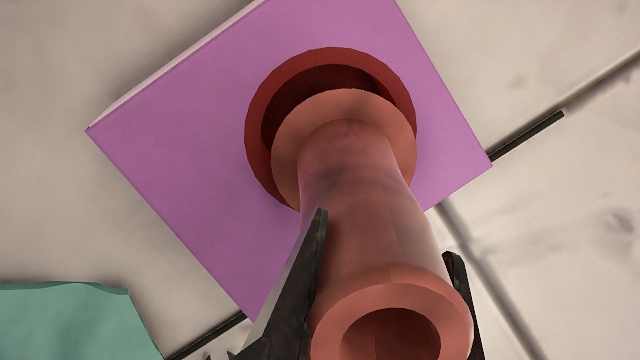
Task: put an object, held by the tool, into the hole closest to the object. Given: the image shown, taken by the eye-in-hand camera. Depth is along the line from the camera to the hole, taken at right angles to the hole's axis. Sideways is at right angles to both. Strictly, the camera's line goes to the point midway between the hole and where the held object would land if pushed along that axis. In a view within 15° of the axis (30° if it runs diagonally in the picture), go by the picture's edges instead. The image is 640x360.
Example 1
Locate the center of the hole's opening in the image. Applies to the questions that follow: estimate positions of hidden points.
[331, 135]

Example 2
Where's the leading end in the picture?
[343, 156]

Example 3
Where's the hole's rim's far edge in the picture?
[364, 192]

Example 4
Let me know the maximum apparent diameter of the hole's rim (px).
143 px

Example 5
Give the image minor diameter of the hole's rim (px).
136 px

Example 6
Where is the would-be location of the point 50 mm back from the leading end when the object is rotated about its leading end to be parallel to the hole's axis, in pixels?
[380, 223]

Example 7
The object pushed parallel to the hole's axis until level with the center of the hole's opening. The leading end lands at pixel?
[339, 149]

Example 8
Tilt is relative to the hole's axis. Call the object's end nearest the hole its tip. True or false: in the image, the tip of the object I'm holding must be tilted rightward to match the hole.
False

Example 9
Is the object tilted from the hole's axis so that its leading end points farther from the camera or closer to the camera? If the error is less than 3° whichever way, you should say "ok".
ok

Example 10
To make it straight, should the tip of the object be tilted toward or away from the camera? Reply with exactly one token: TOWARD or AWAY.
AWAY

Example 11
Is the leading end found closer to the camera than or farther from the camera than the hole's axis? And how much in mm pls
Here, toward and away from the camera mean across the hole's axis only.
farther, 5.0 mm

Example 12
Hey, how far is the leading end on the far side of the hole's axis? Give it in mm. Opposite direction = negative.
5.0
